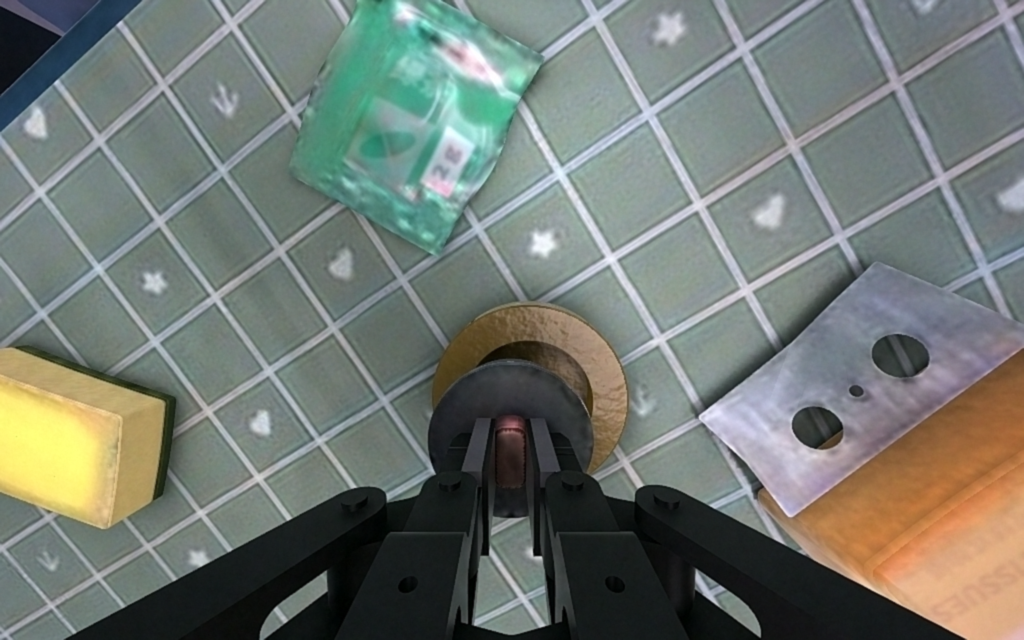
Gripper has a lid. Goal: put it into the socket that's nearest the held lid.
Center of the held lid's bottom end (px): (510, 422)
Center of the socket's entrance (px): (528, 403)
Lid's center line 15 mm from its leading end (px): (510, 441)
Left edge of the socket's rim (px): (465, 396)
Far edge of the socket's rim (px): (523, 461)
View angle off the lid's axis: 26 degrees
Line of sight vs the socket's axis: 22 degrees
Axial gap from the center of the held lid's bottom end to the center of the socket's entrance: 23.8 mm
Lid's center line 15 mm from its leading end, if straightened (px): (508, 440)
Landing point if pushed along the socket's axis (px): (514, 400)
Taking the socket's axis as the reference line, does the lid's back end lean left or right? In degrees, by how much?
4 degrees right
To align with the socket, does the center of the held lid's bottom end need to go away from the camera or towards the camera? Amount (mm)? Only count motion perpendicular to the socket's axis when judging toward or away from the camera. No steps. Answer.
0.6 mm away
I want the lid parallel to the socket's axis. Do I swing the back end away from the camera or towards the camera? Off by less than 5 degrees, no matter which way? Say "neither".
neither
